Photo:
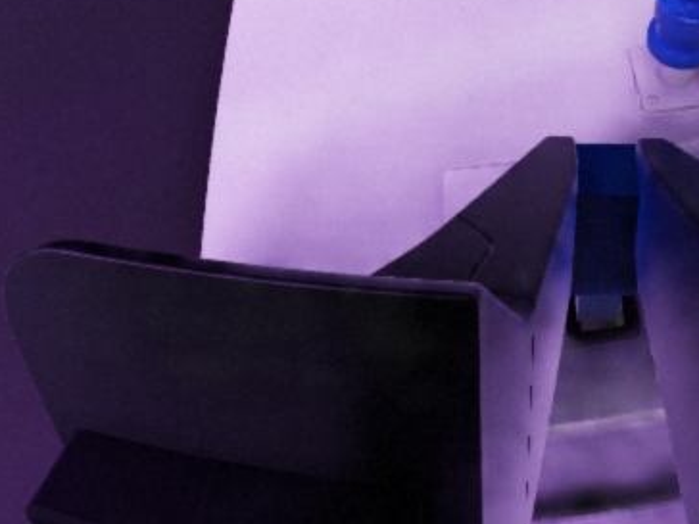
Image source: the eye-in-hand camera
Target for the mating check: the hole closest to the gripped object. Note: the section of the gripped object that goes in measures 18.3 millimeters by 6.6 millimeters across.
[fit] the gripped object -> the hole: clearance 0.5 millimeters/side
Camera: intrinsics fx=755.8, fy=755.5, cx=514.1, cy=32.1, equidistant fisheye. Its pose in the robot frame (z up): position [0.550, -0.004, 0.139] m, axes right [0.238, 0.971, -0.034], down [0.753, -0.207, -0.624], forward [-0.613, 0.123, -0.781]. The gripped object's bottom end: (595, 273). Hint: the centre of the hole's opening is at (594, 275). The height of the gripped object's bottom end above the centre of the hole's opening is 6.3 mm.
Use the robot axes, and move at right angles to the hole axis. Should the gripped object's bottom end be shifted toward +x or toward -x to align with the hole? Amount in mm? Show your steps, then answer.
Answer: Move to the right ≈ 0.0 mm, along [0.43, 0.90, 0.00]
Move further from the camera ≈ 2.0 mm, along [-0.90, 0.43, 0.00]
x: 0.0 × 0.43 + 2.0 × -0.9 = -1.8 mm
So: -x, 1.8 mm

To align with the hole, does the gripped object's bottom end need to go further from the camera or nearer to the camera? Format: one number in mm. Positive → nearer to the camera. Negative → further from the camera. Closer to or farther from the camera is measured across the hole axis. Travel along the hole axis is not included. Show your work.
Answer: Lower end at (595, 273), hole at (594, 275)
Gap along the axis ≈ 6.3 mm
Pushed straight in, it lands at (592, 286)
Its miss has a component of 10.7 px nearer to the camera
Scale that way ≈ 5.4 px/mm
Offset = 10.7 / 5.4 = 2.0 mm
So: -2.0

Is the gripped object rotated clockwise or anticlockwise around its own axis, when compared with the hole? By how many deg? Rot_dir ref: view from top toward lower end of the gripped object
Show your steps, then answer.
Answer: Across its lower end, its midline runs from (575, 273) to (615, 273)
Matched to the hole, that would run from (575, 276) to (614, 271)
So it's rolled about 8° clockwise
So: Clockwise, 8 degrees

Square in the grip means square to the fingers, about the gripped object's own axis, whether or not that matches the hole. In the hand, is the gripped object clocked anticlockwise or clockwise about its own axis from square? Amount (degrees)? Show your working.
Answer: Across its lower end, its midline runs from (575, 273) to (615, 273)
Square in the fingers, that would run from (575, 273) to (615, 274)
So it's rolled about 1° anticlockwise
So: Anticlockwise, 1 degree

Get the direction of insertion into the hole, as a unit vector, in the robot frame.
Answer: [0.00, 0.00, -1.00]

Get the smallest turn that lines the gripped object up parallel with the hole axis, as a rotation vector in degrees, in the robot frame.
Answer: [5, 13, 0]

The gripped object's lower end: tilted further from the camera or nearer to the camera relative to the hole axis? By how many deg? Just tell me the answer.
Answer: Nearer, 14 degrees

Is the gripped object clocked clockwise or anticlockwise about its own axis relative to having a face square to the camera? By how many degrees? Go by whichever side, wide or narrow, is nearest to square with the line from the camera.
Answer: Anticlockwise, 8 degrees

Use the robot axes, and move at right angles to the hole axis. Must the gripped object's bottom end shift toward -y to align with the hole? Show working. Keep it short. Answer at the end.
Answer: Move to the right ≈ 0.0 mm, along [0.43, 0.90, 0.00]
Move further from the camera ≈ 2.0 mm, along [-0.90, 0.43, 0.00]
y: 0.0 × 0.9 + 2.0 × 0.43 = 0.9 mm
So: No

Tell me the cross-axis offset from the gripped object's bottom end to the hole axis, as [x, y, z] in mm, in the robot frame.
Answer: [-1.8, 0.8, 0.0]

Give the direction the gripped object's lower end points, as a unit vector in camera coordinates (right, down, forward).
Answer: [0.01, 0.79, 0.61]

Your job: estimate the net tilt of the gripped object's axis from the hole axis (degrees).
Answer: 14 degrees
